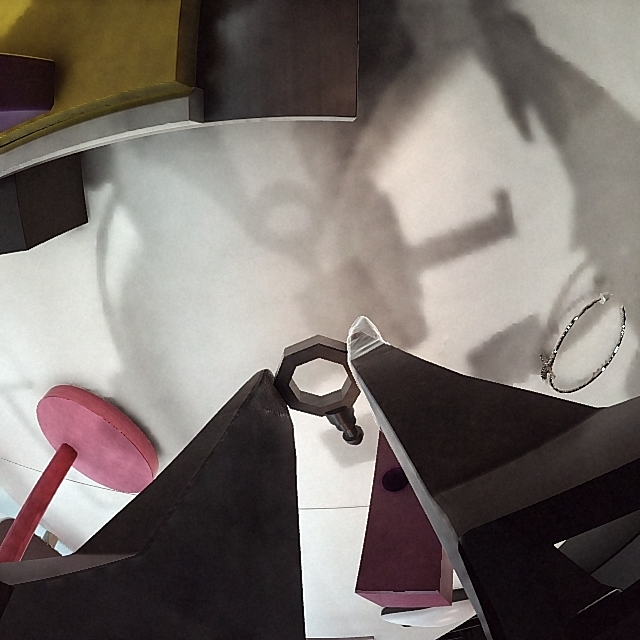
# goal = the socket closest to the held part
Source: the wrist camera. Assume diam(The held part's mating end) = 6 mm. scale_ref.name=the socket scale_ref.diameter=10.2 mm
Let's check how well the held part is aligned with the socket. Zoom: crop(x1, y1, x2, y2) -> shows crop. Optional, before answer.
crop(290, 310, 490, 510)
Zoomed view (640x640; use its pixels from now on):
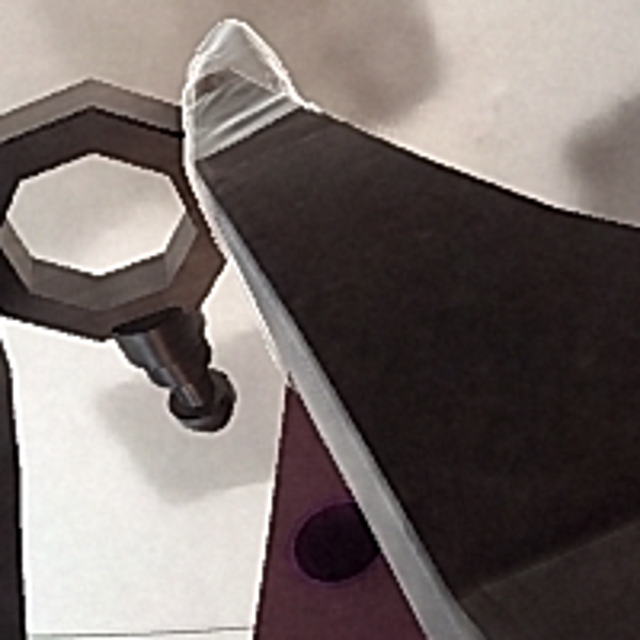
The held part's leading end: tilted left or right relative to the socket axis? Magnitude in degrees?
Left, 1°
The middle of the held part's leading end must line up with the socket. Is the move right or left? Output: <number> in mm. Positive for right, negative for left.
4.3
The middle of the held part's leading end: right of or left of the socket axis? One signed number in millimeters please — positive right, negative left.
-4.3
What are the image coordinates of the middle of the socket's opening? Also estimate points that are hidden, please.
(338, 541)
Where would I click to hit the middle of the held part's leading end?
(215, 420)
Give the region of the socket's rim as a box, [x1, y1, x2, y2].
[293, 502, 384, 581]
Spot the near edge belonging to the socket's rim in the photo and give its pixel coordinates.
(359, 573)
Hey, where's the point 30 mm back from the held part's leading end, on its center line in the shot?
(74, 180)
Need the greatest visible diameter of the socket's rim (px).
94 px
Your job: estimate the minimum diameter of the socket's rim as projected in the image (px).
73 px
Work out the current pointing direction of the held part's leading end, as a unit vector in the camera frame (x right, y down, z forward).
[0.41, 0.81, 0.42]
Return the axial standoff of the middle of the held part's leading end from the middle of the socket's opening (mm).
27.5 mm
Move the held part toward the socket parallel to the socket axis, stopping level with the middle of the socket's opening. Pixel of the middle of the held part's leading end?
(305, 563)
